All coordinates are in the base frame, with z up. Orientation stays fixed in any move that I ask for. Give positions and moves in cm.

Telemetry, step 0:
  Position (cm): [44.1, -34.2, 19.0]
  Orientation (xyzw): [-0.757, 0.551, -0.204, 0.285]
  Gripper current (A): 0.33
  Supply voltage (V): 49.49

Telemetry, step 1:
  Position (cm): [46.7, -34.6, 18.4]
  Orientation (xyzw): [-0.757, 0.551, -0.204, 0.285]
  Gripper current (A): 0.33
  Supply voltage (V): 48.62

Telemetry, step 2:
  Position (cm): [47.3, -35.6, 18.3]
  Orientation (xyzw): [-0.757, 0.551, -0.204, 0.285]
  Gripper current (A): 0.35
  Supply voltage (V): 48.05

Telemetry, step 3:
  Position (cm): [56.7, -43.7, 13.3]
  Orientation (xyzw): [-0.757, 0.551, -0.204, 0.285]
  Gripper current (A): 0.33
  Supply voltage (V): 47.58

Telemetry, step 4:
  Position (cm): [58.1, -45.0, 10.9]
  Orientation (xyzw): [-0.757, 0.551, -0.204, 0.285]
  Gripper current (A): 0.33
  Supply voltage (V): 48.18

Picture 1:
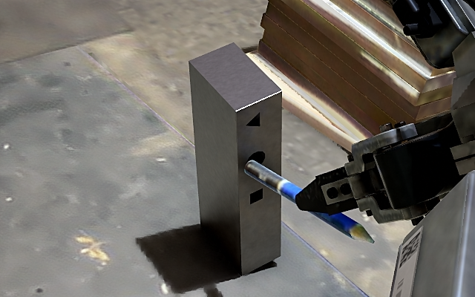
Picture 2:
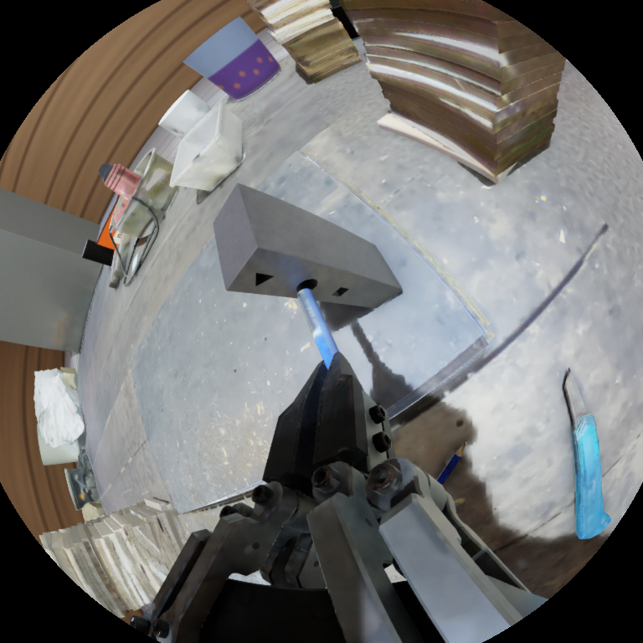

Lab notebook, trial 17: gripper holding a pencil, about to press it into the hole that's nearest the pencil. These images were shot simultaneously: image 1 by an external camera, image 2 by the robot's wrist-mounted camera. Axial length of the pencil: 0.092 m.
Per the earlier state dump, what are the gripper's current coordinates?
[58.1, -45.0, 10.9]

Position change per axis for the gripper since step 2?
[10.8, -9.4, -7.4]

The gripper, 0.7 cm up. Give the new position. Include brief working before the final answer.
Now at [58.1, -45.0, 10.9]
Move by [0.0, 0.0, 0.7]
x: 58.1 + 0.0 = 58.1
y: -45.0 + 0.0 = -45.0
z: 10.9 + 0.7 = 11.6
=> [58.1, -45.0, 11.6]
